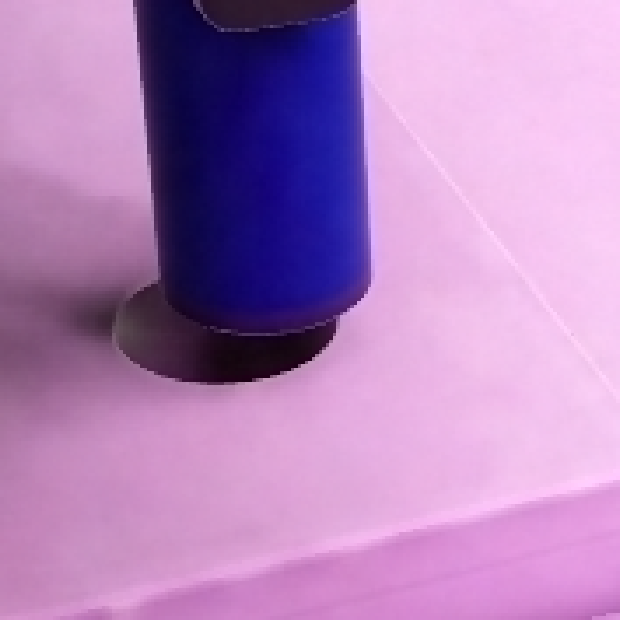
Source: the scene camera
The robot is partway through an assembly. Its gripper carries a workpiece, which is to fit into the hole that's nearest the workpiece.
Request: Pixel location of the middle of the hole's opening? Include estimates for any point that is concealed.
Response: [226, 321]

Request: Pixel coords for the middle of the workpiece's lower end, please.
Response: [267, 281]

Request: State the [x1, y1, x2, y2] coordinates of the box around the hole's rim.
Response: [114, 265, 336, 381]

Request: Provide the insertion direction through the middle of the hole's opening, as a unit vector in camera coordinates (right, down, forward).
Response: [-0.08, 0.83, 0.55]

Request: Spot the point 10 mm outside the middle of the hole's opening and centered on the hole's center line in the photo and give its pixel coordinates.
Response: [219, 211]

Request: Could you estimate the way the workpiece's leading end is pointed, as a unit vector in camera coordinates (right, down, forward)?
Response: [-0.07, 0.83, 0.55]

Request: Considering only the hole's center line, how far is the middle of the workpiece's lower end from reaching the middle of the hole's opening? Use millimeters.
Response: 4.0 mm

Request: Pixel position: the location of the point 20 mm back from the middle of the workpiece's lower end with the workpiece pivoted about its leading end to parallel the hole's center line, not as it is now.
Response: [254, 51]

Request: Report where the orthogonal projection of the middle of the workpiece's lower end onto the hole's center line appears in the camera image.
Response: [223, 277]

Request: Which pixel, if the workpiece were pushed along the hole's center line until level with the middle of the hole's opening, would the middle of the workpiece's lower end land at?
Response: [269, 325]
